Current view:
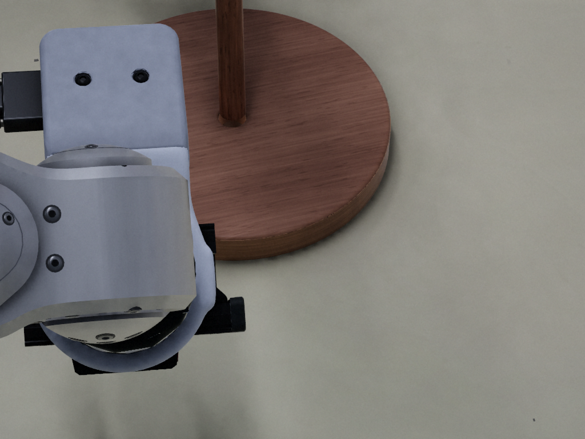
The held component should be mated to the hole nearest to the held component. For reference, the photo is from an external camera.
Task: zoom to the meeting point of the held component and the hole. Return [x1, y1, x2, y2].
[170, 50, 280, 160]
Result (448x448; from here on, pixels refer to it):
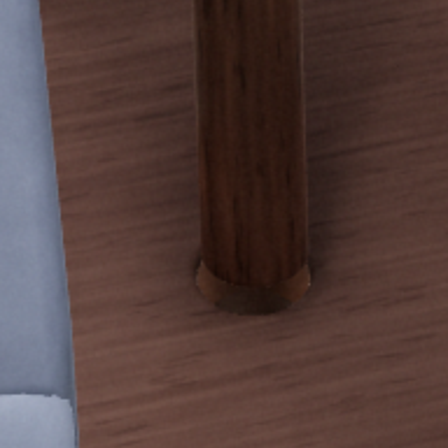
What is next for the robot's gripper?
Tilt the held component's tail end 10 degrees towards the camera, pivoting on its bottom. Shift the held component 1.7 mm away from the camera. Then slide it straight in.
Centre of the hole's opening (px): [253, 271]
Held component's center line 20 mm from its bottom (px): [250, 112]
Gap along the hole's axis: 3.9 mm
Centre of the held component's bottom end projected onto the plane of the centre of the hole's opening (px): [255, 282]
